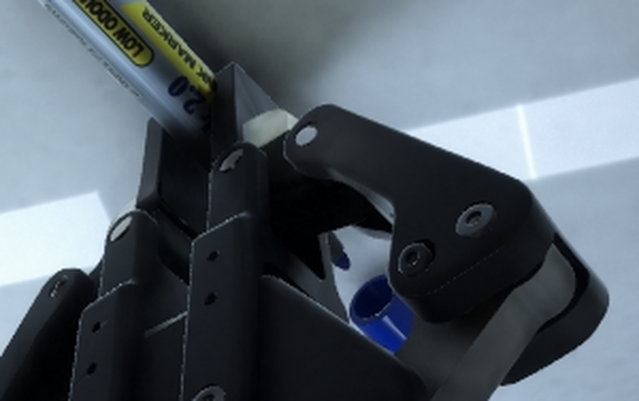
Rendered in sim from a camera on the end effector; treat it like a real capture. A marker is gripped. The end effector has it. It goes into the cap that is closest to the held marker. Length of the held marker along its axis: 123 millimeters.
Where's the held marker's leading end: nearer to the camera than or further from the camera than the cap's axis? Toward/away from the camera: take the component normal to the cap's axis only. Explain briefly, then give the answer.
Leading end at (348, 268), cap at (373, 298)
Gap along the axis ≈ 11.0 mm
Pushed straight in, it lands at (371, 293)
Its miss has a component of 4.9 px further from the camera
Scale that way ≈ 2.07 px/mm
Offset = 4.9 / 2.07 = 2.4 mm
Answer: Further

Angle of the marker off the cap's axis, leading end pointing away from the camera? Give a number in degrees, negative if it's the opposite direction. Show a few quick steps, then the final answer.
If it were straight, the marker would be seen about 58° from end-on
It's seen about 54° from end-on
Its tail end leans 58 - 54 = 4° nearer to the camera, so its leading end points further from the camera
Answer: 4

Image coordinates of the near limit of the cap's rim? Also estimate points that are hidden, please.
(383, 309)

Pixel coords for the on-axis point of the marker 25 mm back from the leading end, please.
(295, 212)

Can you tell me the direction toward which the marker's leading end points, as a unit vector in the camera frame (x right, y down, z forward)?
[0.63, 0.69, 0.36]

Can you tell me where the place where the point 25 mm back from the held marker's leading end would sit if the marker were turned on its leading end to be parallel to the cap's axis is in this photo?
(294, 208)
